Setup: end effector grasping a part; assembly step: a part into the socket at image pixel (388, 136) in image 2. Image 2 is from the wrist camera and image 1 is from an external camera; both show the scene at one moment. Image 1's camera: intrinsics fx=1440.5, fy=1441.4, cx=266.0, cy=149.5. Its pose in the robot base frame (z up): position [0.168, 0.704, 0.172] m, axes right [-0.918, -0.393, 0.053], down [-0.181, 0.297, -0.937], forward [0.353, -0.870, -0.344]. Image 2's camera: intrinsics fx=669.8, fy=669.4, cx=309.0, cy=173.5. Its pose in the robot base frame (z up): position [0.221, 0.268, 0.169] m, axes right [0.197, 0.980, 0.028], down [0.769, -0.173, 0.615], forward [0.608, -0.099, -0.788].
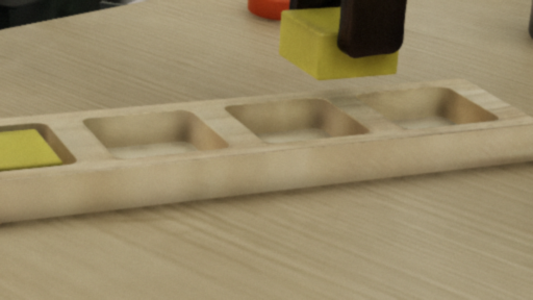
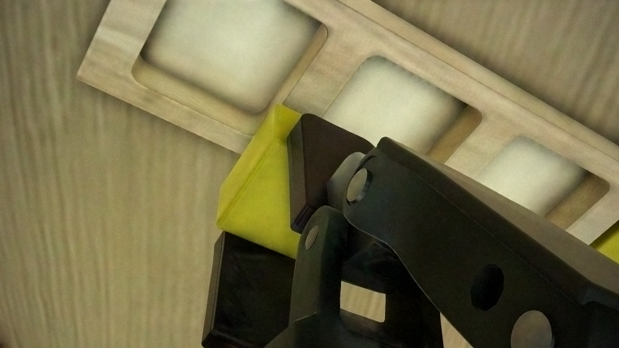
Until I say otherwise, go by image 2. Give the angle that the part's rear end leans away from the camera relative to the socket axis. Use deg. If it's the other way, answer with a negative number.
0
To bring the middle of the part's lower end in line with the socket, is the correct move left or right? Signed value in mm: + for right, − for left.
26
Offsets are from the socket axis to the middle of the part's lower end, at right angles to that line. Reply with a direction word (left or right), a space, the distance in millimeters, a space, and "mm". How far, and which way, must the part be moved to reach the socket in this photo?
right 26 mm
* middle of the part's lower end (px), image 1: [336, 65]
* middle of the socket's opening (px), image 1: [296, 119]
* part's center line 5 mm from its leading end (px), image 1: [337, 51]
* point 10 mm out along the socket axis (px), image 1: [297, 91]
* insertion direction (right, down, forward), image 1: [-0.05, 0.94, 0.34]
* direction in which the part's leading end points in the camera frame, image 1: [-0.06, 0.94, 0.34]
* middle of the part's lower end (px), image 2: [298, 169]
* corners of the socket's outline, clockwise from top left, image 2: [372, 50], [487, 115], [402, 208], [293, 156]
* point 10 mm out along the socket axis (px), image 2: [393, 157]
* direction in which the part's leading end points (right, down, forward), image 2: [-0.02, -0.61, 0.79]
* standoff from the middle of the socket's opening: 13 mm
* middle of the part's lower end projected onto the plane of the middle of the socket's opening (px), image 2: [297, 140]
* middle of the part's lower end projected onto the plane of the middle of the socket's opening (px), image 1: [334, 100]
